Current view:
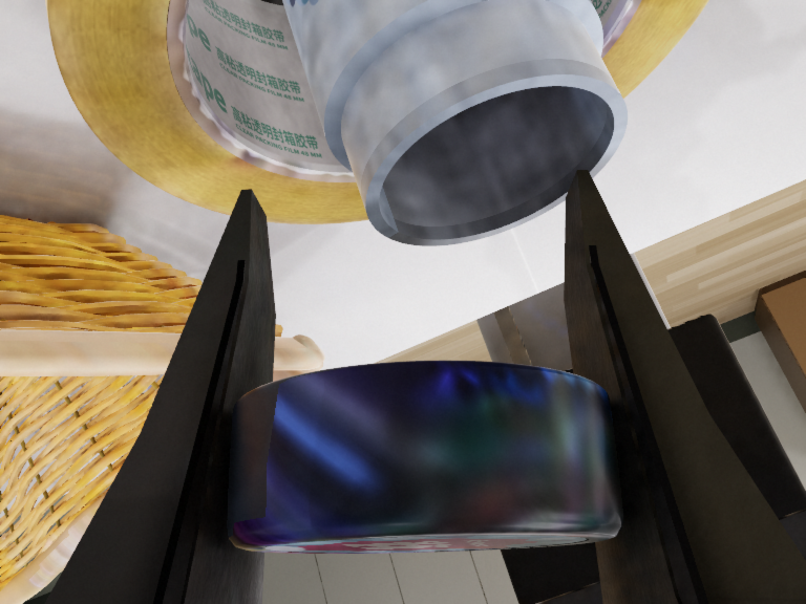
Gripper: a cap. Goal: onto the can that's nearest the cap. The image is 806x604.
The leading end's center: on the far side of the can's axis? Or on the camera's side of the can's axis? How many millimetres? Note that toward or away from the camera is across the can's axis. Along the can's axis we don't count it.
far side, 1 mm
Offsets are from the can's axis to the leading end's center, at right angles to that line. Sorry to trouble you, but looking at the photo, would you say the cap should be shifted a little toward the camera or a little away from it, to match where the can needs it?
toward
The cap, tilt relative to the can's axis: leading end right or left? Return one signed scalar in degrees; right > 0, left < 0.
15.9
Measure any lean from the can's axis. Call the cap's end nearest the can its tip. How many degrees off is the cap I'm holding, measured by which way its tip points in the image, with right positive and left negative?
15.9°
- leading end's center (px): x=420, y=410
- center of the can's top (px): x=496, y=173
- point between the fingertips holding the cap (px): x=413, y=195
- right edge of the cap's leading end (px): x=609, y=397
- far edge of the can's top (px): x=506, y=231
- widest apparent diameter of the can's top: 282 px
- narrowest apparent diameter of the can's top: 139 px
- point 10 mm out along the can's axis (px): x=521, y=230
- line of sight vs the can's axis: 60.8°
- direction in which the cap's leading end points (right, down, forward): [-0.03, -0.93, 0.36]
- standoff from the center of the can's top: 29 mm
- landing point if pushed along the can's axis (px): x=361, y=229
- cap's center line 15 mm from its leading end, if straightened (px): x=456, y=520
